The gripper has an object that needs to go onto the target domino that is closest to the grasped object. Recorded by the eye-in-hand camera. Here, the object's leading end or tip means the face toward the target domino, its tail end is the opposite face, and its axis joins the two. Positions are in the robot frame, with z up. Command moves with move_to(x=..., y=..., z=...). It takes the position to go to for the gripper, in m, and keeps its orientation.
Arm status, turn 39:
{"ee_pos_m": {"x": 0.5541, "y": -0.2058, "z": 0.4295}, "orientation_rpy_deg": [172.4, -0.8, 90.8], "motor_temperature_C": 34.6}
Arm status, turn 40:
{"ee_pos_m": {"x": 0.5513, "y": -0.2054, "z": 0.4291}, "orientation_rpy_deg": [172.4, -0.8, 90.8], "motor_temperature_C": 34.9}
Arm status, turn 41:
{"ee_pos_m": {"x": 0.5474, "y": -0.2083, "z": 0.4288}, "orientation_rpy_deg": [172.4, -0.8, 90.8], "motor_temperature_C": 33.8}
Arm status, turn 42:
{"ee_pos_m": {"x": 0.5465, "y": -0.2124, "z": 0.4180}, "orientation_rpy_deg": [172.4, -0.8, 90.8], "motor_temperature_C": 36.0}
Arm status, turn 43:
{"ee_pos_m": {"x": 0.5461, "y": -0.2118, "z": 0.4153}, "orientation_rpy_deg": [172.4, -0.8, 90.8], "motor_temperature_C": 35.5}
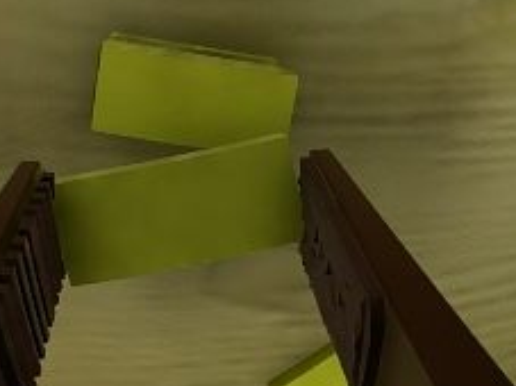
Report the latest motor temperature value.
35.5 C
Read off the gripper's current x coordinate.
0.5461 m
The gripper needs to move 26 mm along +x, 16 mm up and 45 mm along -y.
move_to(x=0.5721, y=-0.2568, z=0.4313)
